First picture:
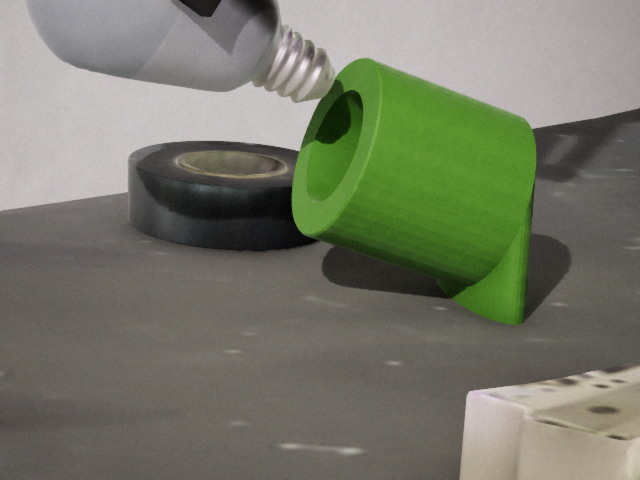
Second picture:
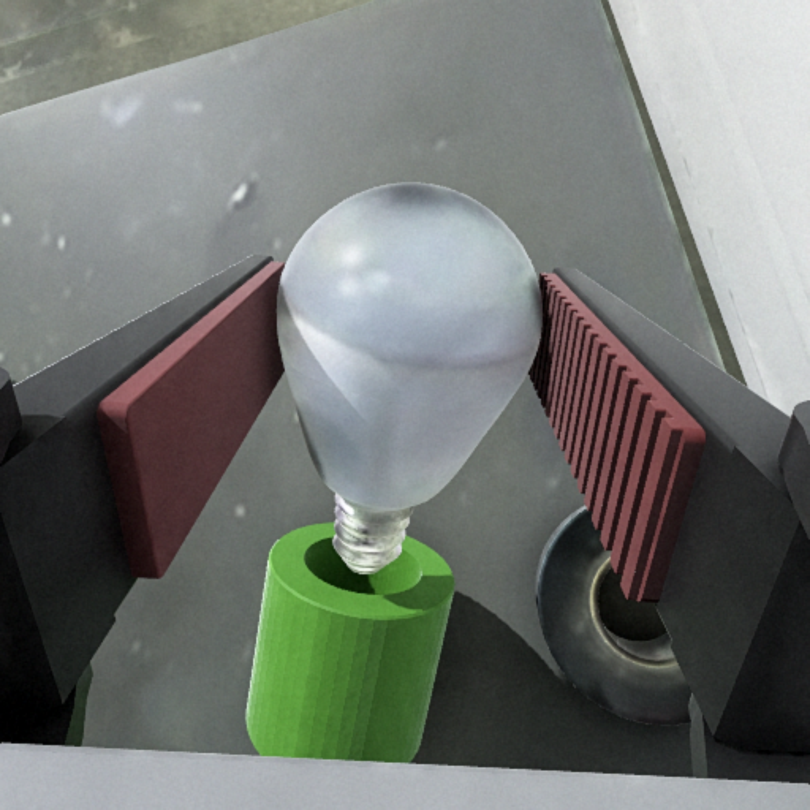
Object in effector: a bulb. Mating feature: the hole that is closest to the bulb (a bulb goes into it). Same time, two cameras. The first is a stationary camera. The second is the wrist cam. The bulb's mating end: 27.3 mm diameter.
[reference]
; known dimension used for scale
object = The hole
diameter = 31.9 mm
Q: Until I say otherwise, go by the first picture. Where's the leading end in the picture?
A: (330,86)
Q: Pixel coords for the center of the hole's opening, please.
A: (334,146)
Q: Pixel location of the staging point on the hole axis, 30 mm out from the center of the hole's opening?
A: (232,109)
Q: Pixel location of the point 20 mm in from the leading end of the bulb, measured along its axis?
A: (266,52)
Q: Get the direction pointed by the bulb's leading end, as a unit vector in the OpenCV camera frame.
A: [0.83, 0.42, 0.36]
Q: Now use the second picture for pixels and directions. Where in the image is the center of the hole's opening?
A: (363,562)
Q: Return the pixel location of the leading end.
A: (363,568)
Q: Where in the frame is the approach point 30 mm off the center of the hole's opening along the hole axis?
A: (382,456)
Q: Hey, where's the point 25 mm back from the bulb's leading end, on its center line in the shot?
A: (379,476)
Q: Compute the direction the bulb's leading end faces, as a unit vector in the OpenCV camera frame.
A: [-0.17, 0.93, 0.33]
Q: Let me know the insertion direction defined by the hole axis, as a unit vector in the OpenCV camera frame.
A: [-0.18, 0.96, 0.20]
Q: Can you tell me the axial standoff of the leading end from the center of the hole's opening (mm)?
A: 6.1 mm
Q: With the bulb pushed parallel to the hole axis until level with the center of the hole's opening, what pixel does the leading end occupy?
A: (359,590)
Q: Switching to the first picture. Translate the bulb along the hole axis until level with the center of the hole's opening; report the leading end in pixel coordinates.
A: (350,94)
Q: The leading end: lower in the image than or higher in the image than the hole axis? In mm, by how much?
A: higher, 14.4 mm
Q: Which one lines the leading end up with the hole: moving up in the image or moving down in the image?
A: down
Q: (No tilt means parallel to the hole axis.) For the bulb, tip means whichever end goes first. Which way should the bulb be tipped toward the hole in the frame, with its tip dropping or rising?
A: rising
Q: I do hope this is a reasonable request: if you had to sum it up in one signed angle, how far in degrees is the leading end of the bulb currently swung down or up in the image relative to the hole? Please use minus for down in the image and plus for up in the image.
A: -8°
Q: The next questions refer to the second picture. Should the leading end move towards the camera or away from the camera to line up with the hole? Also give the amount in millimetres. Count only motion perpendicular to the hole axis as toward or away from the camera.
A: away, 14.5 mm
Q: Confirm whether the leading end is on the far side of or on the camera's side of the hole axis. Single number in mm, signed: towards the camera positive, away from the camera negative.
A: 14.5
